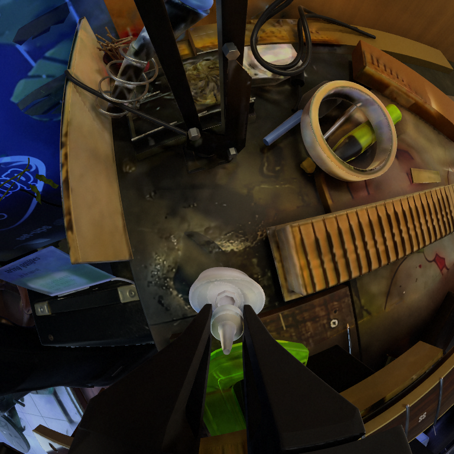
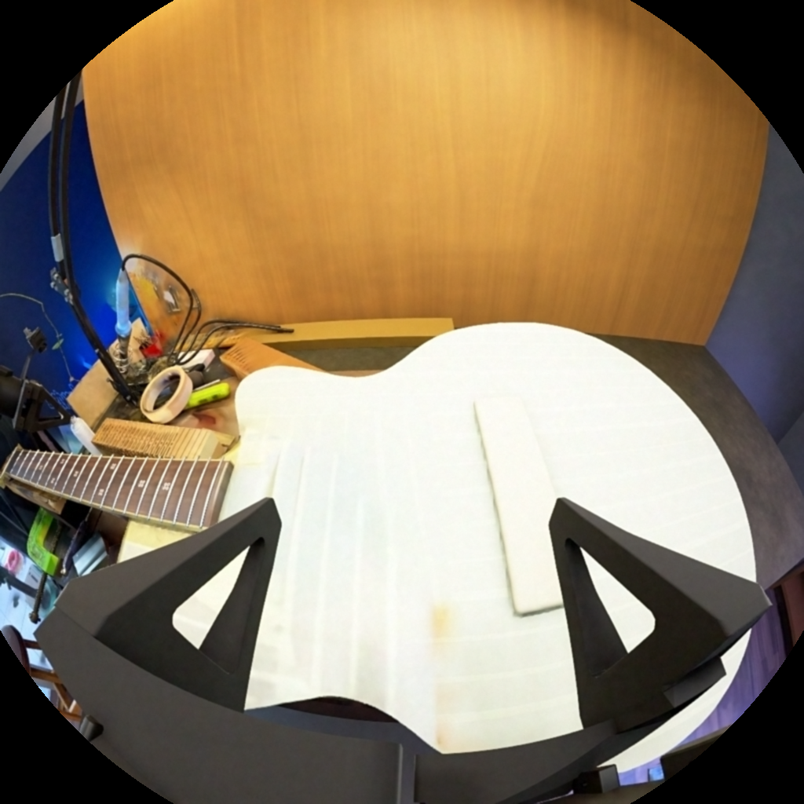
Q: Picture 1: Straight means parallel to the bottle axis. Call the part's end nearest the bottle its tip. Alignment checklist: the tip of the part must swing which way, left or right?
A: left
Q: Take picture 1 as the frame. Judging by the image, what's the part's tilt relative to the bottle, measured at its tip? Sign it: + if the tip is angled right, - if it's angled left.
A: 2.0°
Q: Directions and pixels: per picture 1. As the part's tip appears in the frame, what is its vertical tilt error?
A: Tip tilted up
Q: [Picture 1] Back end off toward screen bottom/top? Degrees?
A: Toward screen bottom, 2.9°
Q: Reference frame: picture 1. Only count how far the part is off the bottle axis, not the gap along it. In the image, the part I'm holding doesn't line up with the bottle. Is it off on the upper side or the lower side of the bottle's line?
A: lower
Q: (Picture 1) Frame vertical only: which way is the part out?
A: Toward the bottom
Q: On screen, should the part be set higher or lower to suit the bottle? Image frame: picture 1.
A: higher
